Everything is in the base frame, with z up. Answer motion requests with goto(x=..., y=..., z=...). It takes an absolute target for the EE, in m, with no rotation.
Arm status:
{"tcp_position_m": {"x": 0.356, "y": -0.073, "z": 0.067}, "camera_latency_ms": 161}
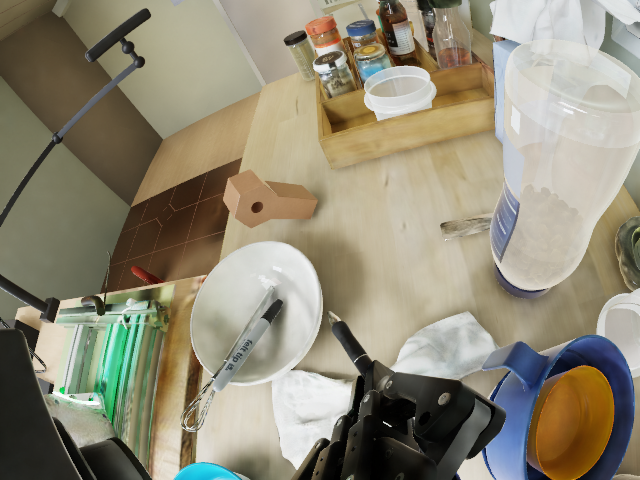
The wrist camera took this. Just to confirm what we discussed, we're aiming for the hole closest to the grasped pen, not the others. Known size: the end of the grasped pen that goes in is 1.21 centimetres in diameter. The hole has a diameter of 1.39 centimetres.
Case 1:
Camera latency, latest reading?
161 ms
